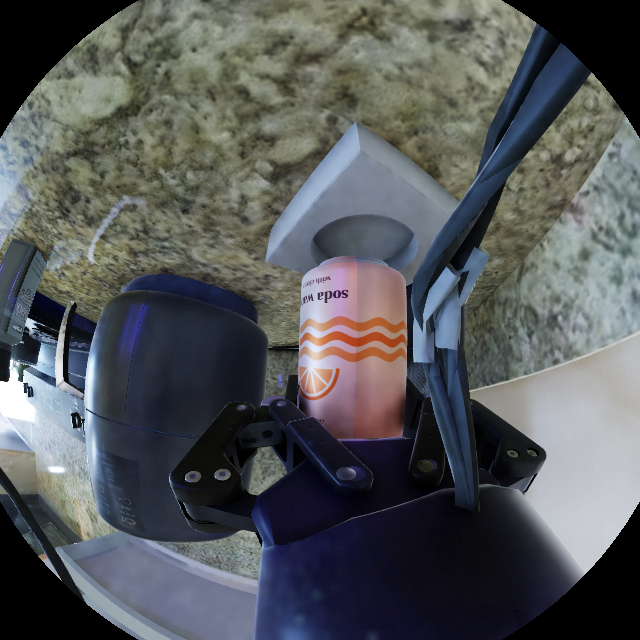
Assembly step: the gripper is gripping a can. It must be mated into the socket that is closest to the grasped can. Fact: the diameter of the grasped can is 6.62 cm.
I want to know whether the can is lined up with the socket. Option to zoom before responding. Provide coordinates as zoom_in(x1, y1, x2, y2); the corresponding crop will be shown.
zoom_in(140, 170, 530, 560)
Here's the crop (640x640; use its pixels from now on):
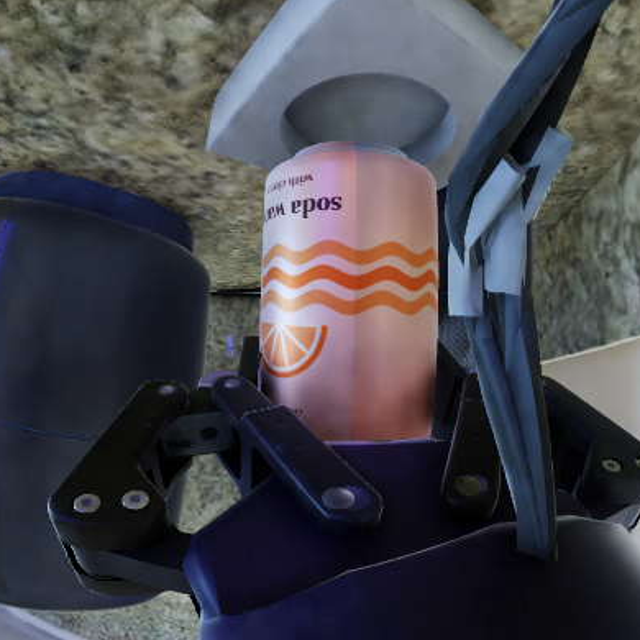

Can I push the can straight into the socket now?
Not yet. Tilt the can's tail end 13° closer to the camera, pivoting on its leading end. Move the can 7.4 mm right and 4.0 mm closer to the camera. Then push it straight in.

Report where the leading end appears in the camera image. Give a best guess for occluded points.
[350, 161]

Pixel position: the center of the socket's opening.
[368, 134]

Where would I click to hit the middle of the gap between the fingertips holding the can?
[340, 353]

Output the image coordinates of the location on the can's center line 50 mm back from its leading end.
[349, 289]

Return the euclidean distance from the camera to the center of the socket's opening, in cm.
16.8 cm

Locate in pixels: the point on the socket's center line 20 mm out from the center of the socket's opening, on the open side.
[370, 177]

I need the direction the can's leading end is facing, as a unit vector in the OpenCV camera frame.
[0.03, -0.99, 0.13]

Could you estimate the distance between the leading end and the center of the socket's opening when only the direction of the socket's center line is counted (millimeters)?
10.2 mm

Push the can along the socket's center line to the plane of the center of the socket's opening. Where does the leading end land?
[350, 140]

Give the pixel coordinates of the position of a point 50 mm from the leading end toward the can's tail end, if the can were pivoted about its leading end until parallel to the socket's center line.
[352, 284]
